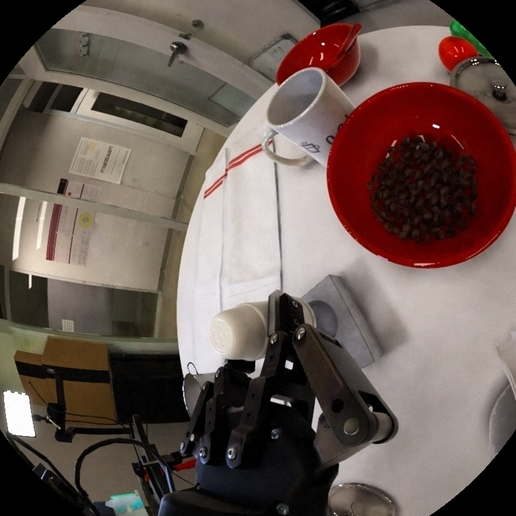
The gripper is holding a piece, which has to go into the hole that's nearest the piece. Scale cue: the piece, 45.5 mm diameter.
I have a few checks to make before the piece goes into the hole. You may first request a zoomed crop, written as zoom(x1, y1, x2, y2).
zoom(160, 240, 380, 460)
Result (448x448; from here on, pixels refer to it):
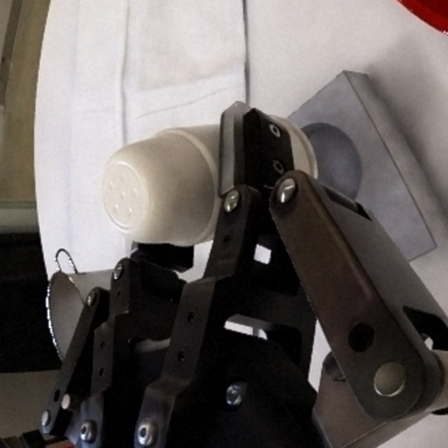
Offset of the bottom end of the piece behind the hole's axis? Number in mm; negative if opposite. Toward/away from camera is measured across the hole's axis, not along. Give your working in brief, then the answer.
Leading end at (267, 170), hole at (318, 171)
Gap along the axis ≈ 43.1 mm
Pushed straight in, it lands at (326, 163)
Its miss has a component of 9.3 px toward the viewer
Scale that way ≈ 1.71 px/mm
Offset = 9.3 / 1.71 = 5.4 mm
Answer: -5.4
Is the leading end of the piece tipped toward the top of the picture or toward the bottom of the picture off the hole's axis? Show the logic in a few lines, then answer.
Leading end at (267, 170)
50 mm back along its center line: (180, 186)
If it were straight, that would be at (165, 177)
The difference has a component of 9.5 px toward the bottom of the picture
At about 3.07 px/mm, that's 9.5 / 3.07 = 3.1 mm
Its back end leans asin(3.1 / 50) = 4° that way, so its leading end points toward the top of the picture
Answer: Up
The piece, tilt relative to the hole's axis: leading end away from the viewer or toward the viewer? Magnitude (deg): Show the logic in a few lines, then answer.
Leading end at (267, 170)
50 mm back along its center line: (180, 186)
If it were straight, that would be at (165, 177)
The difference has a component of 12.5 px toward the viewer
At about 1.84 px/mm, that's 12.5 / 1.84 = 6.8 mm
Its back end leans asin(6.8 / 50) = 8° that way, so its leading end points away from the viewer
Answer: Away, 8 deg
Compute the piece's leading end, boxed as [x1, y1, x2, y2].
[223, 114, 317, 224]
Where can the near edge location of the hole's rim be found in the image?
(361, 165)
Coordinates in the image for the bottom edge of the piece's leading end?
(274, 224)
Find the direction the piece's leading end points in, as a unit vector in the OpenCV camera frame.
[0.67, 0.13, 0.73]
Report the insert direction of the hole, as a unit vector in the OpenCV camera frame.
[0.77, 0.15, 0.62]
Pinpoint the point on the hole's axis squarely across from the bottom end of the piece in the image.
(258, 179)
